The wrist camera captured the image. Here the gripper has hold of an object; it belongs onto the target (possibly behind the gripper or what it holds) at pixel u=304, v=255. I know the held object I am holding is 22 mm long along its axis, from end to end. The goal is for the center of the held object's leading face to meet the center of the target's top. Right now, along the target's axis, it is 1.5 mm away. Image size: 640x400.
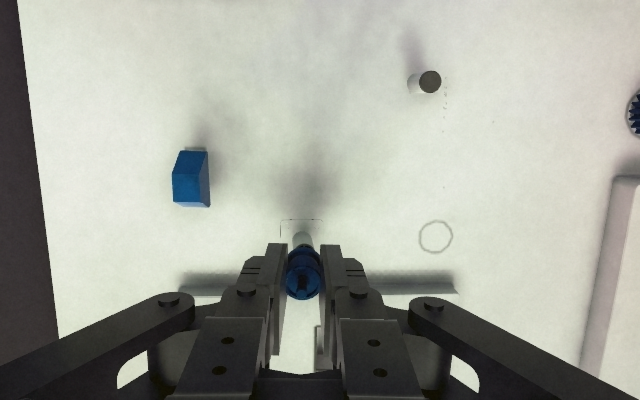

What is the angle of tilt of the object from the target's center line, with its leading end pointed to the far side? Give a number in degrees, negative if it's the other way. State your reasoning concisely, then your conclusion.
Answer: If it were straight, the object would be seen about 22° from end-on
It's seen about 26° from end-on
Its back end leans 26 - 22 = 4° to the far side, so its leading end points to the near side
=> -4
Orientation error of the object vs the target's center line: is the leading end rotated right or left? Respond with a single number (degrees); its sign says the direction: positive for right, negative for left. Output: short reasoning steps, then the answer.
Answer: Leading end at (303, 263)
20 mm back along its center line: (302, 290)
If it were straight, that would be at (306, 286)
The difference has a component of 3.9 px left
At about 3.05 px/mm, that's 3.9 / 3.05 = 1.3 mm
Its back end leans asin(1.3 / 20) = 4° that way, so its leading end points right
=> 4
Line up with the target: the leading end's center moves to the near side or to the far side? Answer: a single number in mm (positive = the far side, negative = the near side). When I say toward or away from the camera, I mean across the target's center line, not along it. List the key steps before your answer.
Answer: Leading end at (303, 263), target at (304, 255)
Gap along the axis ≈ 1.5 mm
Pushed straight on, it lands at (303, 262)
Its miss has a component of 6.5 px to the far side
Scale that way ≈ 2.51 px/mm
Offset = 6.5 / 2.51 = 2.6 mm
=> -2.6
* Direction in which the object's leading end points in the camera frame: [-0.02, -0.30, 0.95]
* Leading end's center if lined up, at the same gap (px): (304, 256)
